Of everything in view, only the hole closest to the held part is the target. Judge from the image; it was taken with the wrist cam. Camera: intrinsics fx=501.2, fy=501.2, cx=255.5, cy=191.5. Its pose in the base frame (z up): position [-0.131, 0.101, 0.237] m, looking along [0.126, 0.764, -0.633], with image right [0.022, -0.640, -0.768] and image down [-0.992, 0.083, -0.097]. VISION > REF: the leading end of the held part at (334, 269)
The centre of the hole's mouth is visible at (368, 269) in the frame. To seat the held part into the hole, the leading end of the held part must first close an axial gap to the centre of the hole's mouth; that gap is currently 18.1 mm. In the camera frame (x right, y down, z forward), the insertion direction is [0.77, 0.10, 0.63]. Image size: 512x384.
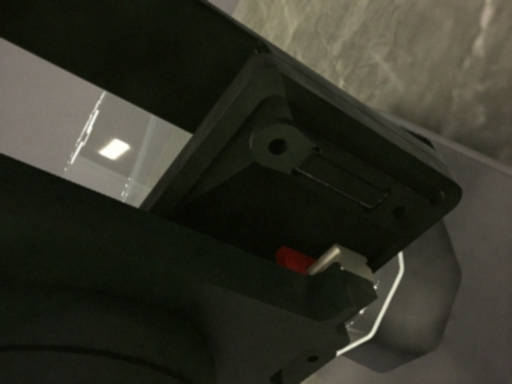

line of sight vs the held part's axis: 50°
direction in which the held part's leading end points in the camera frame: [0.80, 0.36, 0.48]
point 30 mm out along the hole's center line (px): (312, 269)
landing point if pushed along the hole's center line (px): (366, 269)
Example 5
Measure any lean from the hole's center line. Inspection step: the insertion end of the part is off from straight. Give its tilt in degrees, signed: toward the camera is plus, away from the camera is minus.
7°
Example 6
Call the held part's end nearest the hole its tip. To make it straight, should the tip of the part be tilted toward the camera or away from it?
The tip should be tilted 7° away from the camera.
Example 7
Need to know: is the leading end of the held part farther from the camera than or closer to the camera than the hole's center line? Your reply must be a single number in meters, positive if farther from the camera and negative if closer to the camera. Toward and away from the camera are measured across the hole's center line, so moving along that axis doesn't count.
0.001
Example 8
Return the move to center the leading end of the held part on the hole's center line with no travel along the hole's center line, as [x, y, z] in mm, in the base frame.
[-0.2, -0.7, 0.0]
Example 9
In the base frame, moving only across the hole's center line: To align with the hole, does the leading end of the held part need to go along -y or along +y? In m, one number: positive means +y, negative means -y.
-0.001
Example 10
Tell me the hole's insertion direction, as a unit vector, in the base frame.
[0.00, 0.00, -1.00]
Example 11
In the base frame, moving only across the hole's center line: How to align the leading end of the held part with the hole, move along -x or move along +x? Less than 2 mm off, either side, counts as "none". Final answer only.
none
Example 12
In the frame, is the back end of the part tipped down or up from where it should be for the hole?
up
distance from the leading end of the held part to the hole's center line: 0.001 m
